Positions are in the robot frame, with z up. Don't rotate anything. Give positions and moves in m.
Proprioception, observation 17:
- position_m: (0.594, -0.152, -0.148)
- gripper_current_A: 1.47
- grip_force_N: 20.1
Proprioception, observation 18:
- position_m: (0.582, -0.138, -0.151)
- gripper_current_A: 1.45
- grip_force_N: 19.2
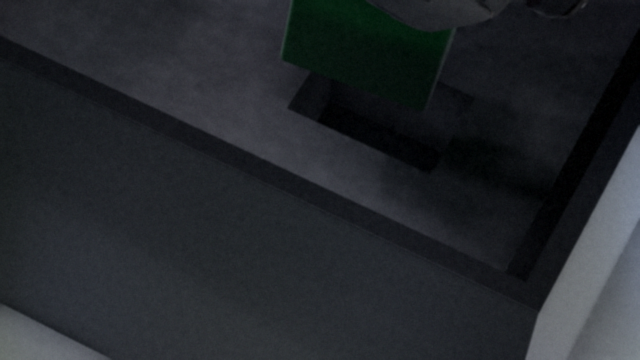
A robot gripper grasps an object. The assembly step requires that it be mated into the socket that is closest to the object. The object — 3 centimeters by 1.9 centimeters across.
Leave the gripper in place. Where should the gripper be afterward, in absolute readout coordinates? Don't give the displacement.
(0.582, -0.138, -0.151)
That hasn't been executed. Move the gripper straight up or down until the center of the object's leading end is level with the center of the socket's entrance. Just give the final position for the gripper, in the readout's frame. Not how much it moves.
(0.582, -0.138, -0.166)
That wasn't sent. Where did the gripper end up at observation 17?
(0.594, -0.152, -0.148)
